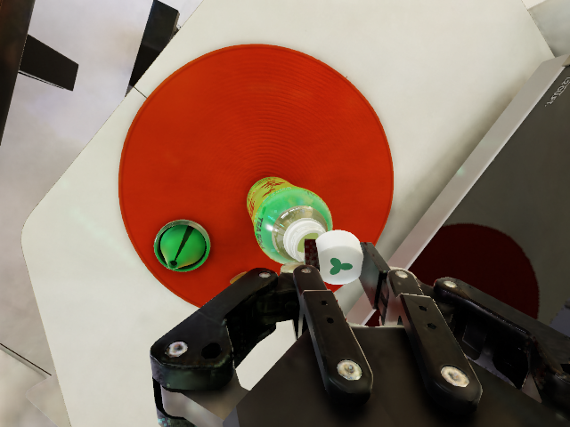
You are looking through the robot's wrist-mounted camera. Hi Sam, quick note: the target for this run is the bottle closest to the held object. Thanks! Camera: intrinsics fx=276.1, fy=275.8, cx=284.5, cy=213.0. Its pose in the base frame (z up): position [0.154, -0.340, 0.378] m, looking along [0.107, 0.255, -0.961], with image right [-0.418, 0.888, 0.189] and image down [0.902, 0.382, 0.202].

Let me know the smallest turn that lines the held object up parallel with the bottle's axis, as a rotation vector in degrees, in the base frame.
[-4, -22, 0]
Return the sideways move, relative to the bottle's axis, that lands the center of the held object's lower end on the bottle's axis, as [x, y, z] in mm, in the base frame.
[7.4, -9.1, 0.0]
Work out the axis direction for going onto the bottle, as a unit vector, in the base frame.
[0.00, 0.00, -1.00]
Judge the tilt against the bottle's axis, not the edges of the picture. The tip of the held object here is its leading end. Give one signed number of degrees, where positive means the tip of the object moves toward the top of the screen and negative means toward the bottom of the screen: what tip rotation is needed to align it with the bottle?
-18
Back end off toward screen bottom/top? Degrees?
Toward screen bottom, 18°
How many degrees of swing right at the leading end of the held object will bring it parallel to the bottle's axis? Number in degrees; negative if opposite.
-13
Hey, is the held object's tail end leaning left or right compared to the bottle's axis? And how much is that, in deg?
left, 13°
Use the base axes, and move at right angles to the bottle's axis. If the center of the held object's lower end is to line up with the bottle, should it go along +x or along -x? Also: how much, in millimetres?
+x, 7.4 mm
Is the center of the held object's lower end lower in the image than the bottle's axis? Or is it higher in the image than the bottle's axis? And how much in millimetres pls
higher, 2.8 mm
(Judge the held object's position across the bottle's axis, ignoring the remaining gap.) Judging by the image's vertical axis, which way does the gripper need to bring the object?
Down
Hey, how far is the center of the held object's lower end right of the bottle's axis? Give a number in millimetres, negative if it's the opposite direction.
+11.4
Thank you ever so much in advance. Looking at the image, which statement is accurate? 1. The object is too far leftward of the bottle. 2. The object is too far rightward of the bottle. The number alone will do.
2
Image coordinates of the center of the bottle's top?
[312, 248]
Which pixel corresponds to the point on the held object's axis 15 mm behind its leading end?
[339, 265]
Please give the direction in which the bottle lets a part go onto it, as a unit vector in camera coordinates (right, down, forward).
[-0.19, -0.20, 0.96]
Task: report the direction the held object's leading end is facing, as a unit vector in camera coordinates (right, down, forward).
[0.04, -0.50, 0.87]
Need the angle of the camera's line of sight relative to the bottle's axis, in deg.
25°
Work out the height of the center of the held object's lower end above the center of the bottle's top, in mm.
13.3 mm
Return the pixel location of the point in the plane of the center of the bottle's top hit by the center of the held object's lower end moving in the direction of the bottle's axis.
[328, 243]
